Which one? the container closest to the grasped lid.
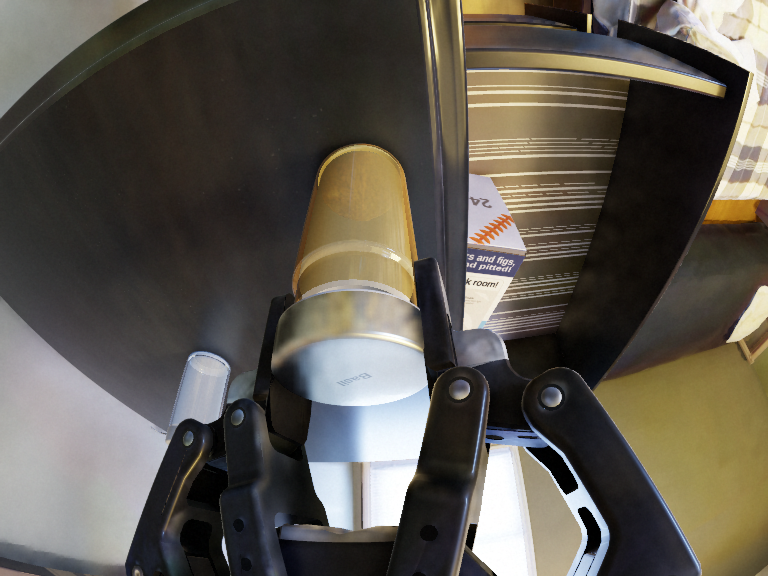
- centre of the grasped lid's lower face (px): (353, 337)
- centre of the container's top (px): (355, 295)
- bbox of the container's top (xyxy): [293, 247, 419, 331]
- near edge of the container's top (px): (357, 247)
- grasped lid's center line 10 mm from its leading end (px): (353, 368)
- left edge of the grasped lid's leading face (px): (277, 335)
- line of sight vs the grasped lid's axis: 58°
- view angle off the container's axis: 49°
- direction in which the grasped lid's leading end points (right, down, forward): [-0.05, -0.77, 0.64]
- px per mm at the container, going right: 3.0
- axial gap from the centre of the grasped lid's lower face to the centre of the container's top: 19.2 mm
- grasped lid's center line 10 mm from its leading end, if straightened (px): (353, 367)
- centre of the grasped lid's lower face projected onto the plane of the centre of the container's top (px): (355, 287)
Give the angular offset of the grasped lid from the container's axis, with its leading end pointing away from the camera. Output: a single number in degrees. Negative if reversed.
-2
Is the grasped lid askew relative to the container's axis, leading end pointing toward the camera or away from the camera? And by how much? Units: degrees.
2° toward
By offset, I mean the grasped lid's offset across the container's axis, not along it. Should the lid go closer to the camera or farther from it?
Farther
